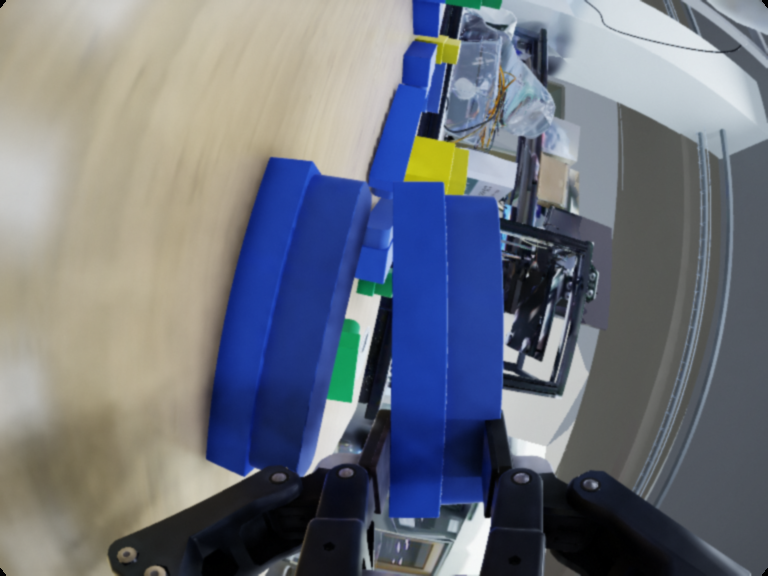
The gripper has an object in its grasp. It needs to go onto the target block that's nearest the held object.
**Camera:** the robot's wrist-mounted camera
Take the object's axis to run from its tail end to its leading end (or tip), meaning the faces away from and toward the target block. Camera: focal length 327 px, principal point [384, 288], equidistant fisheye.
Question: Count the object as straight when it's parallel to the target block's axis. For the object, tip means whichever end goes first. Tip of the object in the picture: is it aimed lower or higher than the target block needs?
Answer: lower
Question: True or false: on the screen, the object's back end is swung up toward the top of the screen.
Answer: True
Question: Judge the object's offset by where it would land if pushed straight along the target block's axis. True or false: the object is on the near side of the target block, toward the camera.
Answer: False
